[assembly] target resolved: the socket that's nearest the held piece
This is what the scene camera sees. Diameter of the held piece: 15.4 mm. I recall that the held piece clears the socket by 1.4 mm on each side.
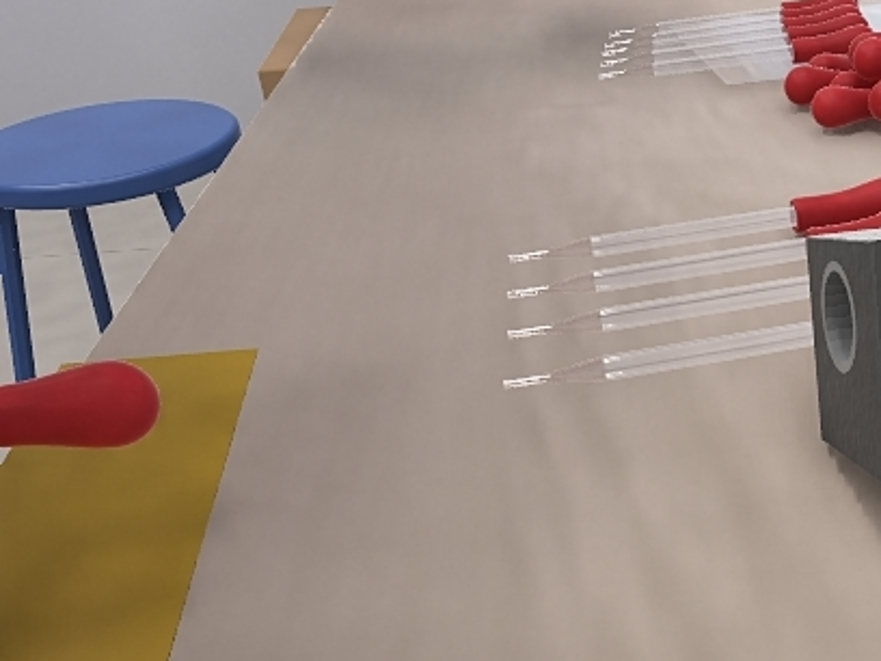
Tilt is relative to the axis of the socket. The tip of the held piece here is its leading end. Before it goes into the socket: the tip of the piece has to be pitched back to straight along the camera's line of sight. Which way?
Toward the lens
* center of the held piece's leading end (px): [160, 398]
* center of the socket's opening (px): [837, 317]
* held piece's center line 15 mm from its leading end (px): [64, 409]
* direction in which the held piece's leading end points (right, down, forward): [0.92, -0.13, 0.37]
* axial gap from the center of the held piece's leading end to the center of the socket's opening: 125.9 mm
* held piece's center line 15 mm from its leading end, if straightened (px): [70, 409]
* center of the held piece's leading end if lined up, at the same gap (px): [159, 398]
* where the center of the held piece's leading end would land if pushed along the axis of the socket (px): [837, 318]
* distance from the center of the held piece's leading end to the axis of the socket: 0.5 mm
